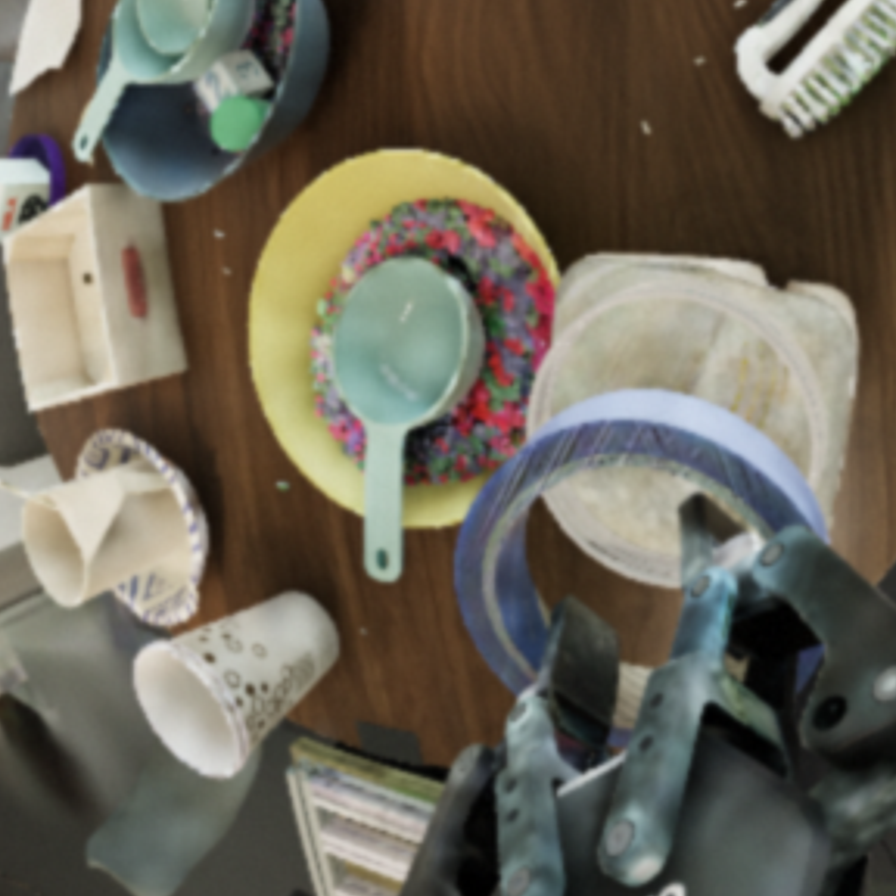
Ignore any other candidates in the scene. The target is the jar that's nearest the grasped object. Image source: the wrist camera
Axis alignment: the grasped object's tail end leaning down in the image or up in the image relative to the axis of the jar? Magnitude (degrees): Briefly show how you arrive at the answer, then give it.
Leading end at [652, 559]
20 mm back along its center line: [639, 595]
If it were straight, that would be at [632, 588]
The difference has a component of 6.9 px down in the image
At about 3.51 px/mm, that's 6.9 / 3.51 = 2.0 mm
Its tail end leans asin(2.0 / 20) = 6° that way, so its leading end points up in the image
Final answer: down, 6°
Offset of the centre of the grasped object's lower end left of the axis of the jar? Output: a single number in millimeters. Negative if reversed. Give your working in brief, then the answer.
Leading end at [652, 559], jar at [665, 445]
Gap along the axis ≈ 12.9 mm
Pushed straight on, it lands at [663, 543]
Its miss has a component of 1.7 px left
Scale that way ≈ 3.38 px/mm
Offset = 1.7 / 3.38 = 0.5 mm
Final answer: +0.5
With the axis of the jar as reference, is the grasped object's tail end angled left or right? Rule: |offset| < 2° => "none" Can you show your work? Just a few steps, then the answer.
Leading end at [652, 559]
20 mm back along its center line: [639, 595]
If it were straight, that would be at [632, 588]
The difference has a component of 6.9 px right
At about 3.79 px/mm, that's 6.9 / 3.79 = 1.8 mm
Its tail end leans asin(1.8 / 20) = 5° that way, so its leading end points left
Final answer: right
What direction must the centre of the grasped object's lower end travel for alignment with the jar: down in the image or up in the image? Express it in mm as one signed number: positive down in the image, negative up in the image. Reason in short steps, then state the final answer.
Leading end at [652, 559], jar at [665, 445]
Gap along the axis ≈ 12.9 mm
Pushed straight on, it lands at [663, 543]
Its miss has a component of 98.0 px down in the image
Scale that way ≈ 3.3 px/mm
Offset = 98.0 / 3.3 = 29.7 mm
Final answer: -29.7
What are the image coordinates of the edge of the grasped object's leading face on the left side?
[486, 546]
